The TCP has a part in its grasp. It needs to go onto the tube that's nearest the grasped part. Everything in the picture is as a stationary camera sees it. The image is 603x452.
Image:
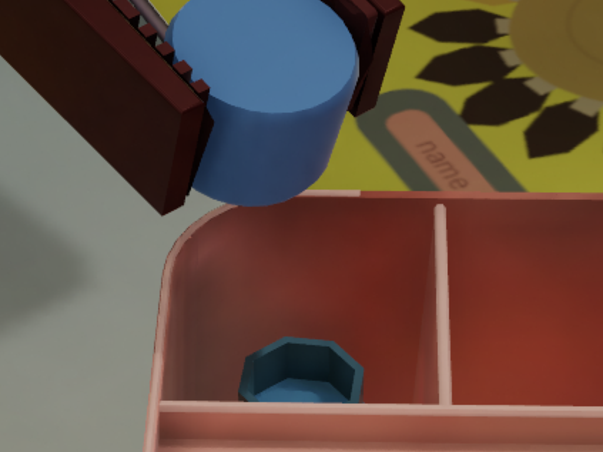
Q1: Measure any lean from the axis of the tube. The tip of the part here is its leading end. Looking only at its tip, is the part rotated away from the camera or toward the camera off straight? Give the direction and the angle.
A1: Away from the camera, 9°

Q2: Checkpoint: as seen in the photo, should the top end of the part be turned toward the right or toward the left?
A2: left

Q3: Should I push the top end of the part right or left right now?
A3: Left

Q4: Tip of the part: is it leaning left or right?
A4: Left.

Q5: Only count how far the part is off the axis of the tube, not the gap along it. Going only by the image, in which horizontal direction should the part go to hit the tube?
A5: Rightward

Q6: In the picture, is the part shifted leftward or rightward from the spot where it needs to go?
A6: It's shifted leftward.

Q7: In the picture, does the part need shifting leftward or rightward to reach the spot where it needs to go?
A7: It needs shifting rightward.

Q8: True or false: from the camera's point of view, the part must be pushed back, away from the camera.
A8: False
